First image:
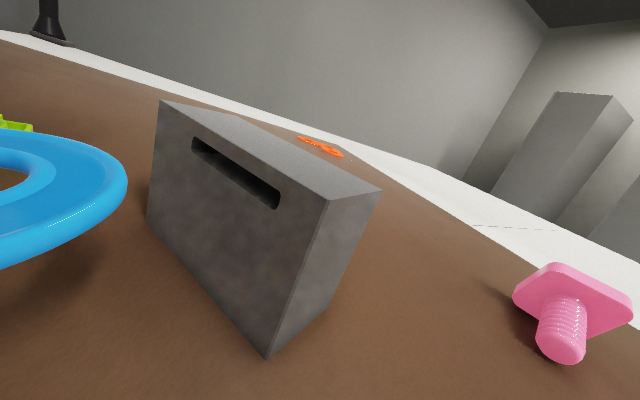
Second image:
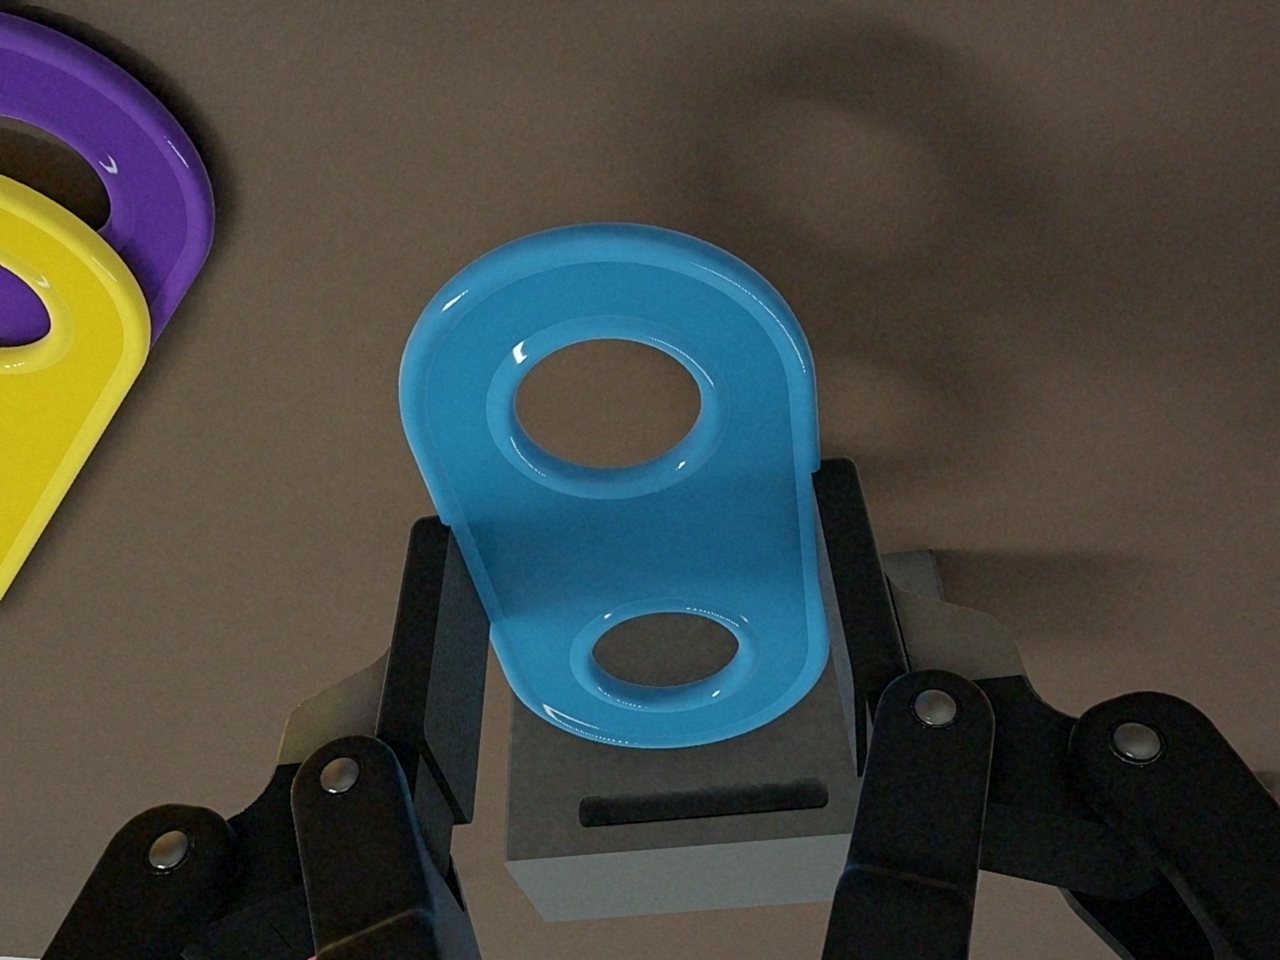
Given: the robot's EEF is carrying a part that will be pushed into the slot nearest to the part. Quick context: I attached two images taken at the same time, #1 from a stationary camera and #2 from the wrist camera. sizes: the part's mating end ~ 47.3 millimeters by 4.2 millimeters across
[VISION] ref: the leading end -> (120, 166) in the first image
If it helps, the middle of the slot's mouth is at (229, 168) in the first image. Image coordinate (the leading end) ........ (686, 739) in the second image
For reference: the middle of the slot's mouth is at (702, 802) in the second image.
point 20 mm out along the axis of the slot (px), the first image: (166, 168)
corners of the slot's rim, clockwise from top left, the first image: (193, 134), (282, 193), (276, 212), (190, 150)
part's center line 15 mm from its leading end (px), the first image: (23, 174)
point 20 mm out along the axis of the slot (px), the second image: (690, 761)
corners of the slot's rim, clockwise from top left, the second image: (578, 797), (826, 775), (830, 807), (578, 828)
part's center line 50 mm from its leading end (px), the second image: (641, 553)
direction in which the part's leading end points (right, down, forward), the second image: [0.16, 0.70, 0.70]
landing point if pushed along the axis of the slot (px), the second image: (704, 803)
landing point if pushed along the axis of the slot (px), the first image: (229, 167)
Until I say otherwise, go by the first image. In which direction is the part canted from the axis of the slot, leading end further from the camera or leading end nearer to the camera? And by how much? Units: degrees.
nearer, 2°
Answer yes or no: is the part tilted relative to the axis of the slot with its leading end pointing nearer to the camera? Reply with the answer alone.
yes
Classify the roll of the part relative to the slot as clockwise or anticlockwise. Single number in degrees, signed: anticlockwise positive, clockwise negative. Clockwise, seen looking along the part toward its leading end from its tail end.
1
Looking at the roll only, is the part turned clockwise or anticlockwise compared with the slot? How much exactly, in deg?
anticlockwise, 1°
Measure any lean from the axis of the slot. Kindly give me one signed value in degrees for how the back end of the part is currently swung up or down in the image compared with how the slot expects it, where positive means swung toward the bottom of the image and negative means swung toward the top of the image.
+7°
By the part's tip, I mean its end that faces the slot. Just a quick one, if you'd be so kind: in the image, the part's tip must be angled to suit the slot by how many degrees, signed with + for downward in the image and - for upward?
+7°
